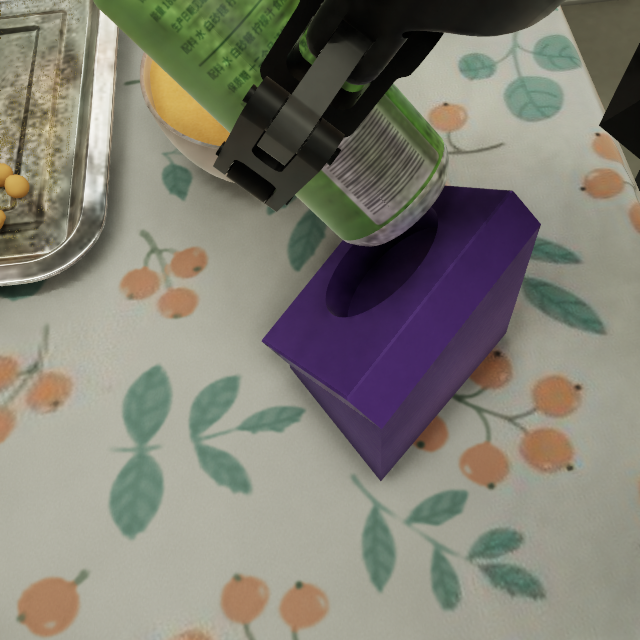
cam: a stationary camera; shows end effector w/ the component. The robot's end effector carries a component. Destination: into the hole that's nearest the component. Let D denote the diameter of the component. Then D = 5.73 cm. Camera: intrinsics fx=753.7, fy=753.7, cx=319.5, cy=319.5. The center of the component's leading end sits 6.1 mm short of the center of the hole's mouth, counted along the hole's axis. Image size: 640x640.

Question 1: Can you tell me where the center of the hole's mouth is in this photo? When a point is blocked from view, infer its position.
(379, 259)
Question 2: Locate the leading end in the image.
(402, 201)
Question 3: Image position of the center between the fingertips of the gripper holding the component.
(295, 112)
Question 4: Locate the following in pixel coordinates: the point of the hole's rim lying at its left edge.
(327, 309)
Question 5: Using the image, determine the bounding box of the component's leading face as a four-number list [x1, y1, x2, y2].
[357, 155, 451, 248]
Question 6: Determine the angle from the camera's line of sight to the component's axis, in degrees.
66 degrees
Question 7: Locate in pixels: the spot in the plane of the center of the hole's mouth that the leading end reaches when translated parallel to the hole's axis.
(411, 211)
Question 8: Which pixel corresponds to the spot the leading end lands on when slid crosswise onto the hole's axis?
(369, 250)
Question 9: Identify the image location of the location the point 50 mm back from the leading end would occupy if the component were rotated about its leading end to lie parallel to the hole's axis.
(321, 115)
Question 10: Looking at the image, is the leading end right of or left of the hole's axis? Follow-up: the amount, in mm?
Right, 23 mm
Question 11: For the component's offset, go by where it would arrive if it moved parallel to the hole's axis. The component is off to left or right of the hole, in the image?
Right
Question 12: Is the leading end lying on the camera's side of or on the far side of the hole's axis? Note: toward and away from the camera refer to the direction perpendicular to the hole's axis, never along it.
Far side
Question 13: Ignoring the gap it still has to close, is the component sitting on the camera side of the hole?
No
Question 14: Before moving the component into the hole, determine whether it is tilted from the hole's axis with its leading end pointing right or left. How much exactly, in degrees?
Right, 1 degree
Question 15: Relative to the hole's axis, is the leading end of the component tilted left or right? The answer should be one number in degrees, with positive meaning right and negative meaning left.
1
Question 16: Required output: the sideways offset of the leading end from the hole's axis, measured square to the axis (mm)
26 mm
